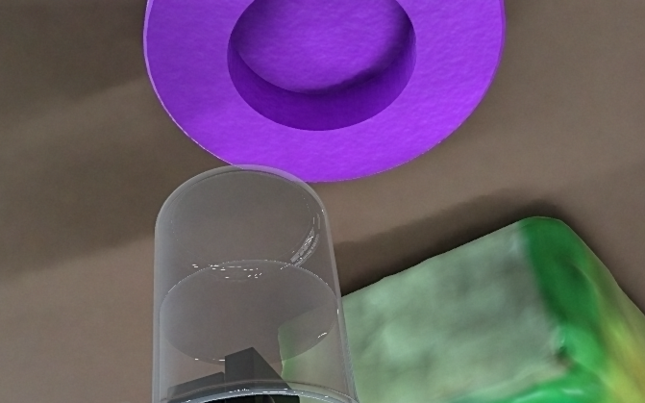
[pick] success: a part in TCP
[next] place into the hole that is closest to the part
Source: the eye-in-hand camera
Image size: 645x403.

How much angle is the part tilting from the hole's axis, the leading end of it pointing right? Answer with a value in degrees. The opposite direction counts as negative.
-5
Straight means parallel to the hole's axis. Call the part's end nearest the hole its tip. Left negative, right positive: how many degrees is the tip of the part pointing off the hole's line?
-5°
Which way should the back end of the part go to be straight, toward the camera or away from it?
Away from the camera, by 2°.
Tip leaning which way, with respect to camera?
Away from the camera.
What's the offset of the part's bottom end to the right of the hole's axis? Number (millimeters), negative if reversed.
-15
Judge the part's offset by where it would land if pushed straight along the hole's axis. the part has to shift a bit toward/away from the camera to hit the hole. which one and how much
toward, 24 mm
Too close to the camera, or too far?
Too far.
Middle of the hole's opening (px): [321, 59]
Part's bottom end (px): [241, 219]
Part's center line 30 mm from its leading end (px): [250, 345]
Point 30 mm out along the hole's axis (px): [324, 178]
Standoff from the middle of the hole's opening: 17 mm
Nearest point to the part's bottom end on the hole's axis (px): [323, 125]
